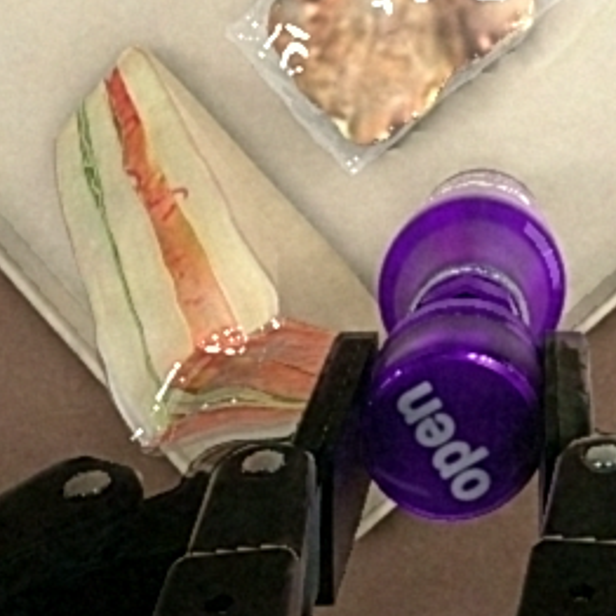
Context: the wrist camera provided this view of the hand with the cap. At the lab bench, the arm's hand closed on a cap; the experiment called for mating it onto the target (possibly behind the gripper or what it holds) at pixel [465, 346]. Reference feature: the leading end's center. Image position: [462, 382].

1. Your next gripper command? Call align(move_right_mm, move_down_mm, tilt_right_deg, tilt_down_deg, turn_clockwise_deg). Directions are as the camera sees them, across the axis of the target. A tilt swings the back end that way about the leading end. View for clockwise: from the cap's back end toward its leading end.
align(-0.5, 1.7, 3, -11, 0)
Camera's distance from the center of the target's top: 20.3 cm
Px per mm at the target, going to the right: 5.1
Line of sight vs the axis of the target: 13°

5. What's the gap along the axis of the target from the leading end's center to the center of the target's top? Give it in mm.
Can't tell exactly from nearly end-on: probably 18 to 39 mm. A side view would help.
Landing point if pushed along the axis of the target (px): [468, 337]
